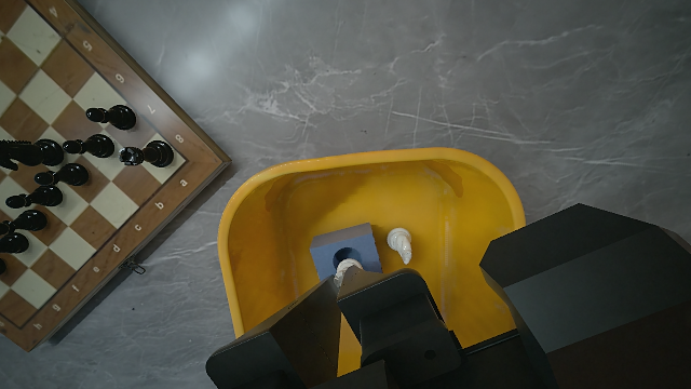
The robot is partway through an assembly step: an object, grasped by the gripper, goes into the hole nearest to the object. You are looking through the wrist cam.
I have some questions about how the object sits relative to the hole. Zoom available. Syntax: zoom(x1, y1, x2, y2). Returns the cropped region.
zoom(280, 210, 390, 320)
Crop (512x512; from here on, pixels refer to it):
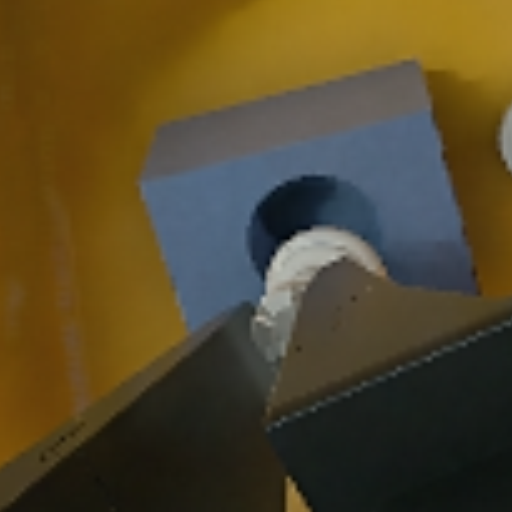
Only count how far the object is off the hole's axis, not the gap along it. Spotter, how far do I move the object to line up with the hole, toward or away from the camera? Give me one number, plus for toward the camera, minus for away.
+5.7 mm
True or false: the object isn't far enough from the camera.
False
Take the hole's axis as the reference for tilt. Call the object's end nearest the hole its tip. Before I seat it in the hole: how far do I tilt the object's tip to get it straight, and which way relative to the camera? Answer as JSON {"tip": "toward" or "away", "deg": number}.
{"tip": "toward", "deg": 18.8}
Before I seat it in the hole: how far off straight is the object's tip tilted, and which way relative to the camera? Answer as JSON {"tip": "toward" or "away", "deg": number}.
{"tip": "away", "deg": 18.8}
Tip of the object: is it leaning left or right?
Right.
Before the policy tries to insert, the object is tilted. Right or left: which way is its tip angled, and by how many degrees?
Right, 9.5 degrees
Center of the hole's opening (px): (315, 239)
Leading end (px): (328, 289)
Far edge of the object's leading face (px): (326, 352)
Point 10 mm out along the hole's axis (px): (316, 272)
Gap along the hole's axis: 4.8 mm
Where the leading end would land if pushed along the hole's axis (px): (328, 273)
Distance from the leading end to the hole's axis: 6.0 mm
